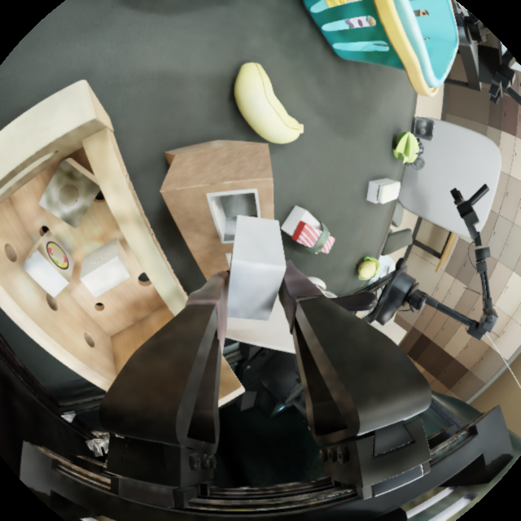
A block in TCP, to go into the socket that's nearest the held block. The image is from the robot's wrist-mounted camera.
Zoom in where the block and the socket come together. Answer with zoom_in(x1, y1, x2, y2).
zoom_in(170, 130, 370, 330)
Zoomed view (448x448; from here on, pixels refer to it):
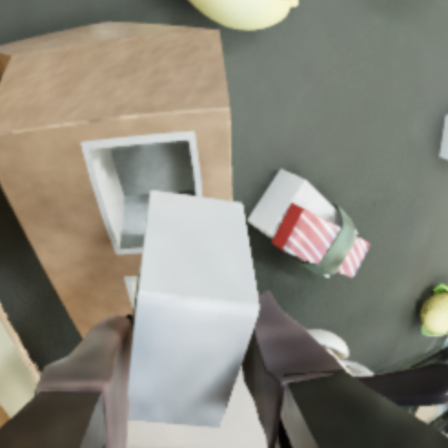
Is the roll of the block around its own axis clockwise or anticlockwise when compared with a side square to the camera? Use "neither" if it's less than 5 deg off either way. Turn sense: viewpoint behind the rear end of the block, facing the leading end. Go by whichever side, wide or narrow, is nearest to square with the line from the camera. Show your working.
Across its leading end, its midline runs from (142, 252) to (226, 263)
Square to the camera, that would run from (141, 257) to (226, 258)
So it's rolled about 8° clockwise
Answer: clockwise
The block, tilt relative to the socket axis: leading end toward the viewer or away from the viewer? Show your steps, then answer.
If it were straight, the block would be seen about 54° from end-on
It's seen about 37° from end-on
Its rear end leans 54 - 37 = 17° toward the viewer, so its leading end points away from the viewer
Answer: away
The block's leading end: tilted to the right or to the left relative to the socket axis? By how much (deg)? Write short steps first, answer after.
Leading end at (184, 258)
30 mm back along its center line: (183, 346)
If it were straight, that would be at (187, 369)
The difference has a component of 4.6 px to the left
At about 4.72 px/mm, that's 4.6 / 4.72 = 1.0 mm
Its rear end leans asin(1.0 / 30) = 2° that way, so its leading end points to the right
Answer: 2 deg right
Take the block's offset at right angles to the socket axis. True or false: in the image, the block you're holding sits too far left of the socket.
False
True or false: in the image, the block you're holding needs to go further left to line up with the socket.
True
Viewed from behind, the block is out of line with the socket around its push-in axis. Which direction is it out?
Clockwise
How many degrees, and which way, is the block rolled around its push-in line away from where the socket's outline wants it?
14° clockwise.
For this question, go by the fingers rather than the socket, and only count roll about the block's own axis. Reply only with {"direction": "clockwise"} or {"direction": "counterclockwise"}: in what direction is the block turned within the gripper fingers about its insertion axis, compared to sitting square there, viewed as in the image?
{"direction": "clockwise"}
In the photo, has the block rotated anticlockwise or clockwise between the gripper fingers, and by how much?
It has rotated 10° clockwise between the fingers.
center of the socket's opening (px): (149, 200)
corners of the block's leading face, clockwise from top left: (150, 187), (242, 199), (212, 316), (135, 307)
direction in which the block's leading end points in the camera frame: [-0.02, -0.65, 0.76]
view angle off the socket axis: 47 deg
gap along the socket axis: 19.4 mm
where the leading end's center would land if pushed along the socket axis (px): (183, 200)
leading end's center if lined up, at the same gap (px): (147, 258)
